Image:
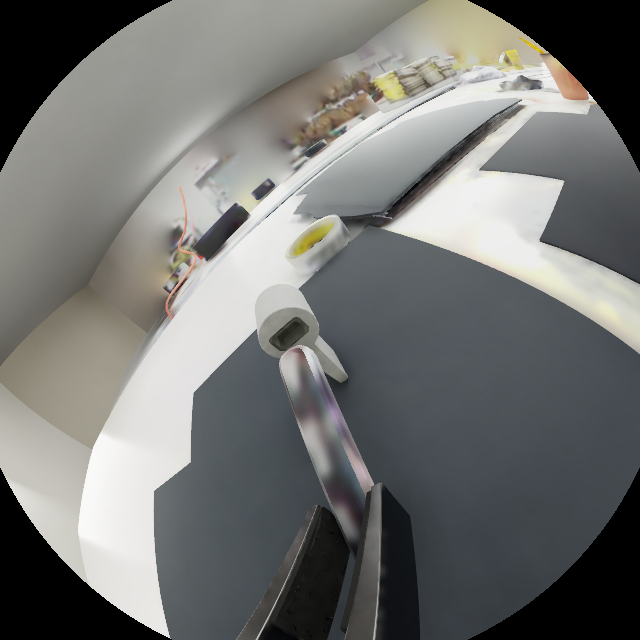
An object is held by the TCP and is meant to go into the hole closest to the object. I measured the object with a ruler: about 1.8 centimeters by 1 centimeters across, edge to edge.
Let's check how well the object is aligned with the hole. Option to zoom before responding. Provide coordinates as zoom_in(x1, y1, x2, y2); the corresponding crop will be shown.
zoom_in(210, 240, 430, 460)
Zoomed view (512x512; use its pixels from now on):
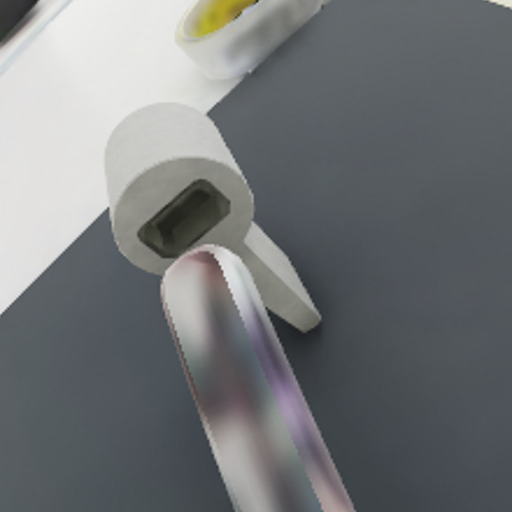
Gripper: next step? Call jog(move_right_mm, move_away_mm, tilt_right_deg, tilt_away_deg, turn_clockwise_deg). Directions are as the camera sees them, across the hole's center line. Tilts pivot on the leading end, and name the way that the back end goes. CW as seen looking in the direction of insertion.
jog(0.7, 7.3, -1, -18, 0)
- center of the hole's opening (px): [184, 221]
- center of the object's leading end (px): [194, 258]
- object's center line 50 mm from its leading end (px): [282, 483]
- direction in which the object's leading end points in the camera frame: [-0.35, -0.72, 0.59]
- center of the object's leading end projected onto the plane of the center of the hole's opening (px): [174, 199]
